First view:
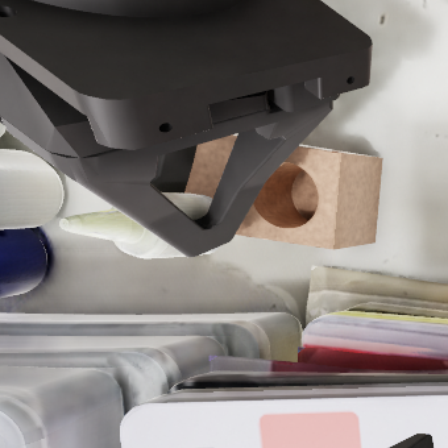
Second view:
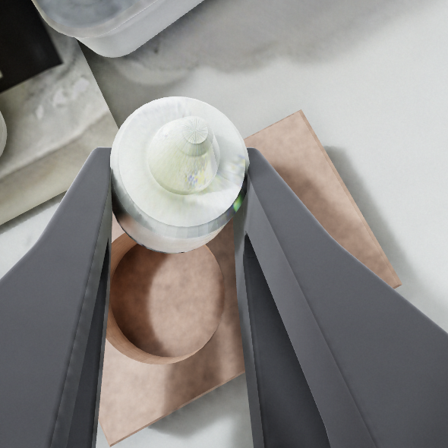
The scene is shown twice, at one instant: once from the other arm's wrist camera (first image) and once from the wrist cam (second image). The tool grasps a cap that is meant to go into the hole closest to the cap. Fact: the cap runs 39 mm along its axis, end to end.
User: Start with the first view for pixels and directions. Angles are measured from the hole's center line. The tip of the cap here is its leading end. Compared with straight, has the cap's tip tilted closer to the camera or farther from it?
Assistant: Closer to the camera.
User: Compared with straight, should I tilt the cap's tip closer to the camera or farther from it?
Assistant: Farther from the camera.
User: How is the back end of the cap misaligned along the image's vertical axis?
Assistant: Tilted up
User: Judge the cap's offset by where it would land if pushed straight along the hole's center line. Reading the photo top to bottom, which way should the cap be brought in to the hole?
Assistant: Toward the top
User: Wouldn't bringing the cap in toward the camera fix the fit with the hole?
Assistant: Yes
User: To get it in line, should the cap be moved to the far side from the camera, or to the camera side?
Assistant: To the camera side, 14.3 mm.
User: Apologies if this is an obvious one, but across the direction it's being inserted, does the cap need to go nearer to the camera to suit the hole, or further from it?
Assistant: nearer
